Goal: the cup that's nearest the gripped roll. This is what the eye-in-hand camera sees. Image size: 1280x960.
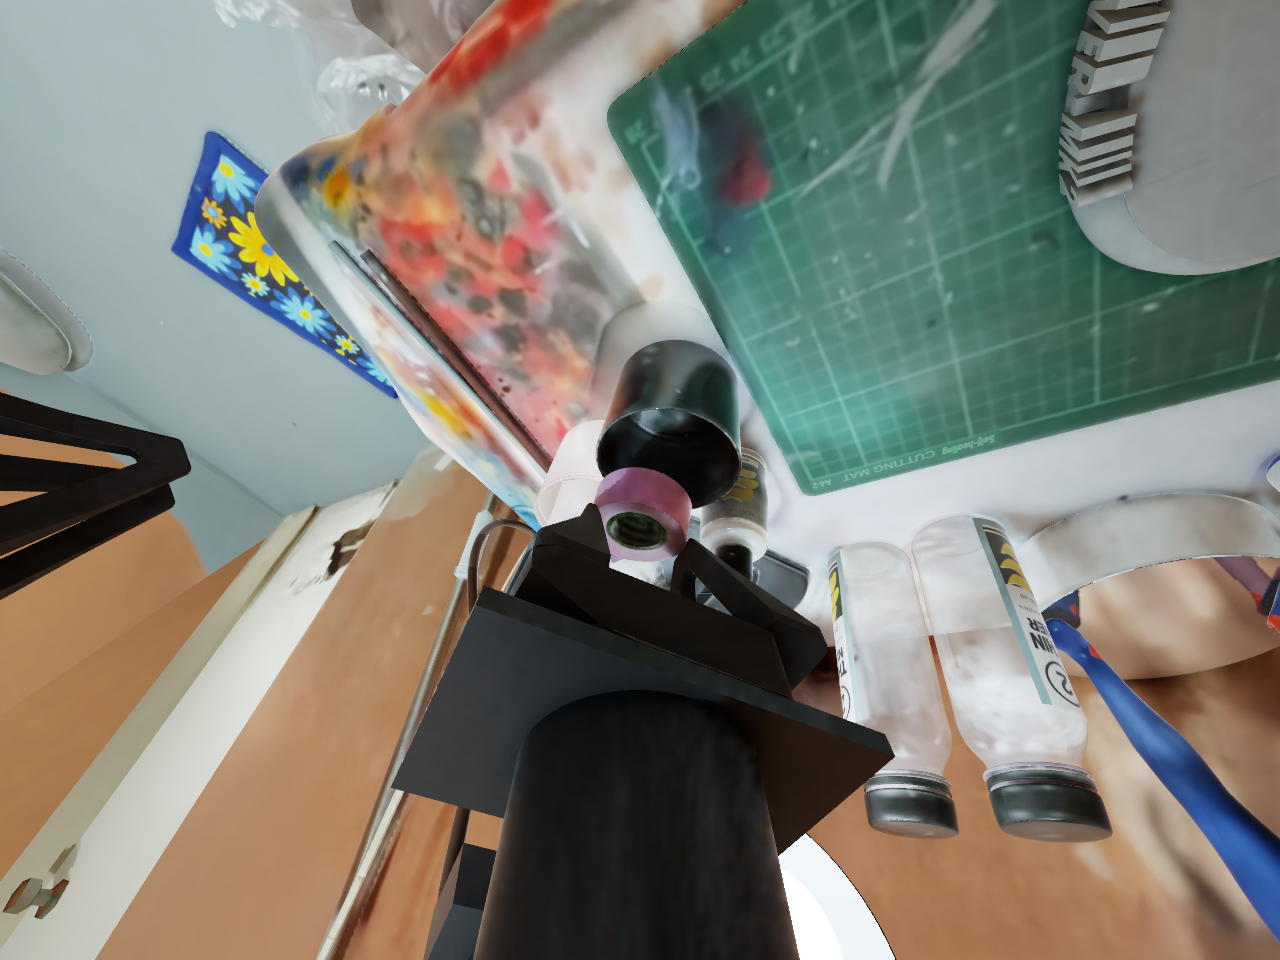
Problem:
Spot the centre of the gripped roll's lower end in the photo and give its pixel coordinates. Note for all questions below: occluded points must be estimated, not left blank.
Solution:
(643, 500)

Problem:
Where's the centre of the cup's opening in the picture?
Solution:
(667, 464)

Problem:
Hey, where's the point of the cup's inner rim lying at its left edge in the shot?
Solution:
(597, 453)

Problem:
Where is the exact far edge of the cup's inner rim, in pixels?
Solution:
(659, 508)

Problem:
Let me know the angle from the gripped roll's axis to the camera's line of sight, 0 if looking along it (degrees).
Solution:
51

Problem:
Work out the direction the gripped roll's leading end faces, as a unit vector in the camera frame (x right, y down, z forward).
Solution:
[0.17, -0.74, 0.66]

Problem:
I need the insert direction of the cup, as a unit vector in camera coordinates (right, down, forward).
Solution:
[0.14, -0.73, 0.67]

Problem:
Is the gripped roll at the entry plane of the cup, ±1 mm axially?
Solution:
no

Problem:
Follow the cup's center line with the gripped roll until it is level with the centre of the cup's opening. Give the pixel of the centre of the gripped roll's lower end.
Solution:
(648, 473)

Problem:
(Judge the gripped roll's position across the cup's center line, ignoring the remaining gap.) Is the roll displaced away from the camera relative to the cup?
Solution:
Yes

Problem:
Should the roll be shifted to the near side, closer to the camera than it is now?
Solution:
Yes

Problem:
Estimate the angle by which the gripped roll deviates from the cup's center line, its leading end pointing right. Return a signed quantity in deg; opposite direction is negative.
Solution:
2

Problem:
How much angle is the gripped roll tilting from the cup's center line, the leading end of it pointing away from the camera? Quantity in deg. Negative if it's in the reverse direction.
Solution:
-1
